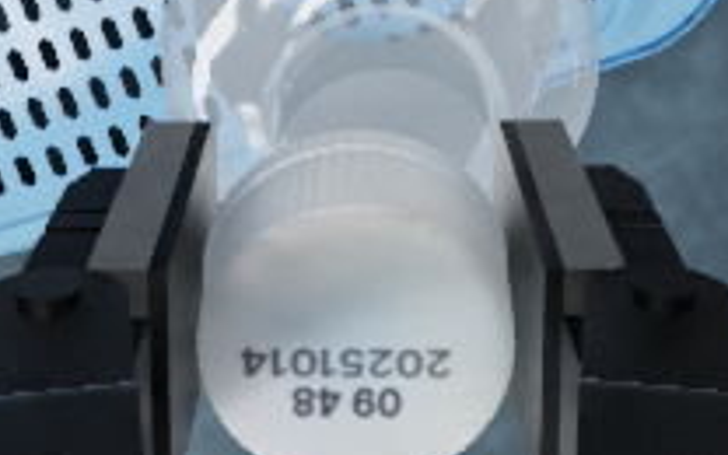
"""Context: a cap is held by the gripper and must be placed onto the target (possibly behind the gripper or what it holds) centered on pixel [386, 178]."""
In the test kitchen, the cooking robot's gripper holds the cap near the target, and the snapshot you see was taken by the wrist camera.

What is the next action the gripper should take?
Swing the cap's rear end 4 degrees toward the viewer, pivoting on its leading end. Shift the cap 3 mm to the right and 3 mm toward the viewer. Then slide it straight on.
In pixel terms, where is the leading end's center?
(356,268)
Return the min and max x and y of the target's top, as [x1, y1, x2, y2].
[272, 69, 500, 284]
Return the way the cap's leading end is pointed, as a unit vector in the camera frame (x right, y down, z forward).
[-0.01, -0.24, 0.97]
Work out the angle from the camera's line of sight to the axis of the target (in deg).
23 degrees
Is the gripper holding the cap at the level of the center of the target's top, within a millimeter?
no
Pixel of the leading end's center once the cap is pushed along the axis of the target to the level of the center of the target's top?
(356,206)
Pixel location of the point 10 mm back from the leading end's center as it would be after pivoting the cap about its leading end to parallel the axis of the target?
(356,318)
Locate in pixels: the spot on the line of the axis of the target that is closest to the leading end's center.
(389,237)
